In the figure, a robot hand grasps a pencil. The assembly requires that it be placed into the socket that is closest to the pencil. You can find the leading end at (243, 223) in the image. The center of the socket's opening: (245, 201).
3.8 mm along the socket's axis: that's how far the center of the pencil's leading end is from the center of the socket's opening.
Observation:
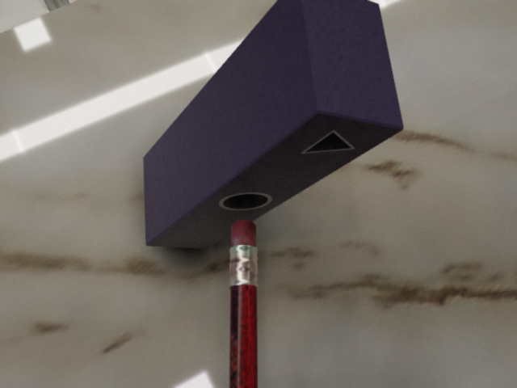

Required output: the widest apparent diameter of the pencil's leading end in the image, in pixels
25 px
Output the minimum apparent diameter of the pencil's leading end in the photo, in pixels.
9 px
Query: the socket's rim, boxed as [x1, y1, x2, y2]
[223, 194, 267, 209]
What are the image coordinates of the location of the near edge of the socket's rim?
(244, 194)
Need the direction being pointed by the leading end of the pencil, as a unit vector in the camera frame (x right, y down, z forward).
[-0.01, -0.91, 0.41]
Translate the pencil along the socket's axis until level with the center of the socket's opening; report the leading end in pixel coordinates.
(242, 210)
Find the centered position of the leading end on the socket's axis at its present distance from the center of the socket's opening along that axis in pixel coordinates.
(246, 214)
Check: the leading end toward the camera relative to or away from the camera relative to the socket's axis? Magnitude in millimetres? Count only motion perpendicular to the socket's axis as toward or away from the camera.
away, 8.1 mm
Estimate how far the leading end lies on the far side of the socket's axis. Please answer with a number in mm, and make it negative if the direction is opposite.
8.1
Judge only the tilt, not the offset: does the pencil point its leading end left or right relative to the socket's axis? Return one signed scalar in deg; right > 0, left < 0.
5
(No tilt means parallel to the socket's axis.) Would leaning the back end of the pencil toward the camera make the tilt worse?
Yes
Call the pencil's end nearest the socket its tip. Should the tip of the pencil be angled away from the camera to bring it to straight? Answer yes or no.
no
